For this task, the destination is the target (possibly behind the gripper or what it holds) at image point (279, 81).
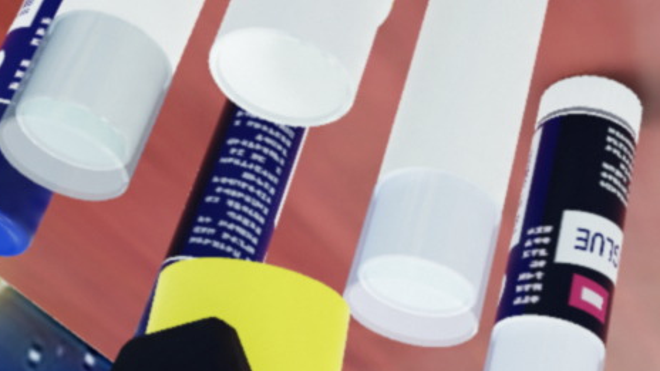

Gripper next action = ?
Tilt the grasped cap's rear end 7° to the left and 5° nearer to the camera, pivoting on its leading end. Move the grasped cap 6.3 mm to the left and 2.7 mm further from the camera. Then push it straight on.
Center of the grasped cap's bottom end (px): (254, 295)
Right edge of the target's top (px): (352, 106)
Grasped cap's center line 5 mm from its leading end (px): (246, 332)
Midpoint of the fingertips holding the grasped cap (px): (239, 363)
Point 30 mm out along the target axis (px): (218, 253)
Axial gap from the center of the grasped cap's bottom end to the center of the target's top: 35.4 mm
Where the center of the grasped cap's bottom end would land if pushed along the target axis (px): (324, 85)
